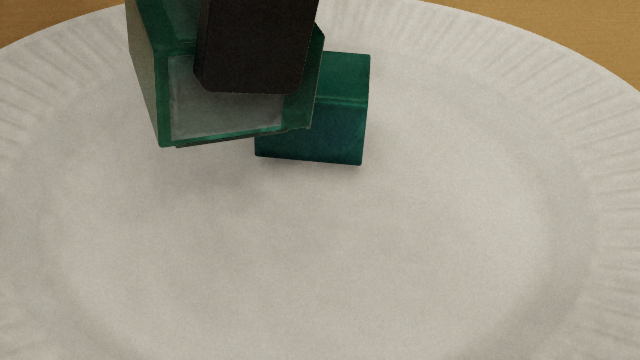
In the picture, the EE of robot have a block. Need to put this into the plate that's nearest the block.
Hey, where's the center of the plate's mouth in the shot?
(303,164)
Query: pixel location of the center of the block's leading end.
(216,91)
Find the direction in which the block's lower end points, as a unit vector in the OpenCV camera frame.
[-0.14, 0.72, 0.68]
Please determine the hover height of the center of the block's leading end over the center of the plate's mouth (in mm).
24
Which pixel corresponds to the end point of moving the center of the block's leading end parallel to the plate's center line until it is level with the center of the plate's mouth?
(221,165)
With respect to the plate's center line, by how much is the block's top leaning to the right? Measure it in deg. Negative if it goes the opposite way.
5
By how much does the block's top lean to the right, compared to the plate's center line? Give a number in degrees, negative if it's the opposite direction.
5
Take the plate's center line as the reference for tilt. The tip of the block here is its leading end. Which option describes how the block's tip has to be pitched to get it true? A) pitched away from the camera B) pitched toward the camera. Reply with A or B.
B
